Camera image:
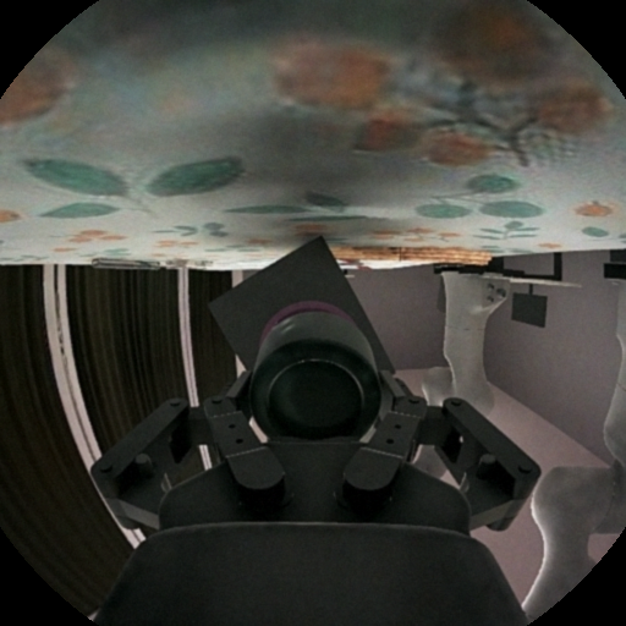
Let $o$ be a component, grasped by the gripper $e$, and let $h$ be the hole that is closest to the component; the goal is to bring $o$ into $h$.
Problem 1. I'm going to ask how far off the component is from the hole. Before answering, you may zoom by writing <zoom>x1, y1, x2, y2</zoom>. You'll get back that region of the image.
<zoom>210, 230, 430, 450</zoom>
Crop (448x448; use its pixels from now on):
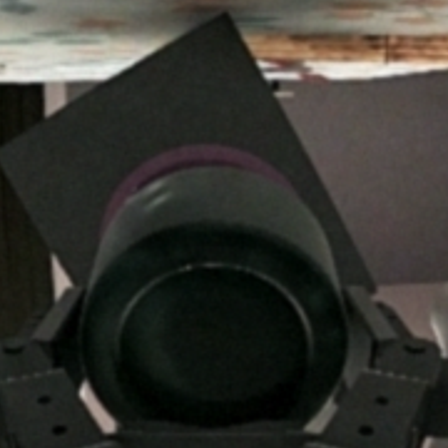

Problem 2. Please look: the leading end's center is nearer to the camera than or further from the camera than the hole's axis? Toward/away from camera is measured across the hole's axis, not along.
nearer

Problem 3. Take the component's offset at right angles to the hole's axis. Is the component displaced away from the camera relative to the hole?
No

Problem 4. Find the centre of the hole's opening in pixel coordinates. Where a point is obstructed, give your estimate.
x=205, y=252

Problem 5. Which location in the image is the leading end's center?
x=214, y=286

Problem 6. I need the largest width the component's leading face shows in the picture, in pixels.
238

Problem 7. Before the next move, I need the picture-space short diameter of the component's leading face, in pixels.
221

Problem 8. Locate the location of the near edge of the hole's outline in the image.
x=211, y=158

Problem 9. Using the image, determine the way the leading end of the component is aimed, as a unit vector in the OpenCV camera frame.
[0.01, -0.14, 0.99]

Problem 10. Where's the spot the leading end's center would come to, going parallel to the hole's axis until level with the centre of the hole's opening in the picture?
x=215, y=242

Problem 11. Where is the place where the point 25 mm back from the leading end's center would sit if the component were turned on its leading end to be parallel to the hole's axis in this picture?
x=213, y=316

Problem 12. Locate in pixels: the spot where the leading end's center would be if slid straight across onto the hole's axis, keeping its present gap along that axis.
x=201, y=299
